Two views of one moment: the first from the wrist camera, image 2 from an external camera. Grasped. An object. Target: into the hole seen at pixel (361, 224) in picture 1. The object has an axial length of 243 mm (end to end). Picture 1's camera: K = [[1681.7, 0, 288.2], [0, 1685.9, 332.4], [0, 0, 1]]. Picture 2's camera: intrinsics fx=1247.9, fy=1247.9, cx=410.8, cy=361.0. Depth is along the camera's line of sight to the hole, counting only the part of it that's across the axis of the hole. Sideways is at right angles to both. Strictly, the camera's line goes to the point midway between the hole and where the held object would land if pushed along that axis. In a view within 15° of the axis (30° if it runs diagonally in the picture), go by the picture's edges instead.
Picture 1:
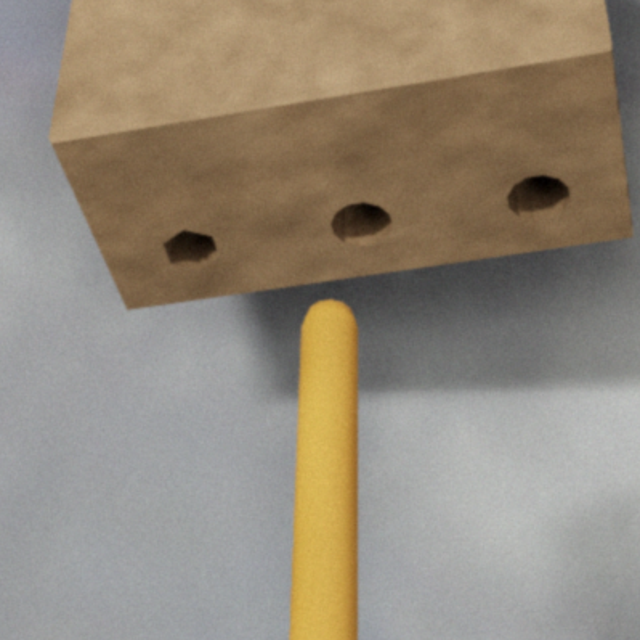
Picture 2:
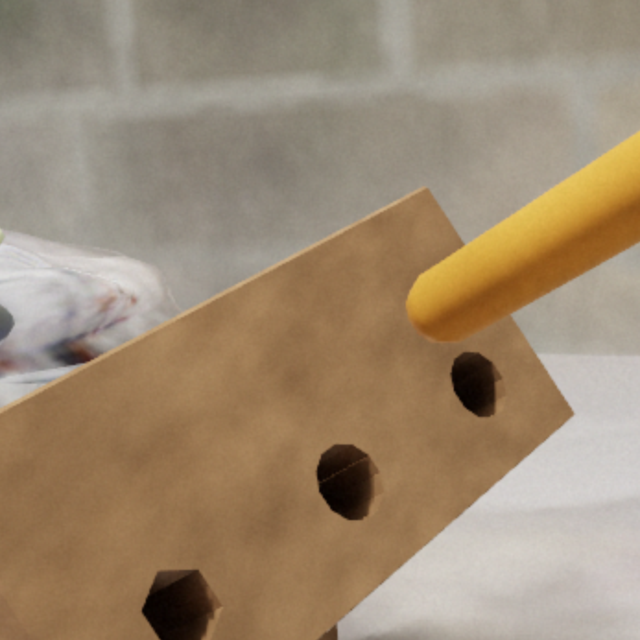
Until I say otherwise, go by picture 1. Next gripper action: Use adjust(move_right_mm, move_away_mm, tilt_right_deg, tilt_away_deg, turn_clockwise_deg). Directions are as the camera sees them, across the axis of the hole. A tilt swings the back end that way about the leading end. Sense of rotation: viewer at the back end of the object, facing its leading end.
adjust(3.9, 8.8, 1, -2, 0)
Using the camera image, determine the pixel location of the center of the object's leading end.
x=330, y=314
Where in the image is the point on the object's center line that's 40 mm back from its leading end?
x=323, y=615
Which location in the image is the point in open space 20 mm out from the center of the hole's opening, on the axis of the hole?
x=363, y=341
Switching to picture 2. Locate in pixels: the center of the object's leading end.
x=431, y=314
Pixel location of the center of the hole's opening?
x=350, y=481
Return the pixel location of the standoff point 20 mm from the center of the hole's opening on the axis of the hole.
x=480, y=411
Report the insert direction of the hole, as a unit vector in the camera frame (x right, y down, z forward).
[-0.60, 0.37, 0.71]
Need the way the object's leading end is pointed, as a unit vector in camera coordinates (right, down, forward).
[-0.60, 0.34, 0.72]
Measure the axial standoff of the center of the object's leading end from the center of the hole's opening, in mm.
23 mm
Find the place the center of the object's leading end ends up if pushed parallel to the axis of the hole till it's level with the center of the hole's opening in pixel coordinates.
x=283, y=410
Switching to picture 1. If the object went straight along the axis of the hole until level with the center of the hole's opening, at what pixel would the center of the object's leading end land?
x=330, y=175
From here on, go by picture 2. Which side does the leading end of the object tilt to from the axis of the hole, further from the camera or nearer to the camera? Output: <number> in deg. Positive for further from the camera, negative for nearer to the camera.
+1
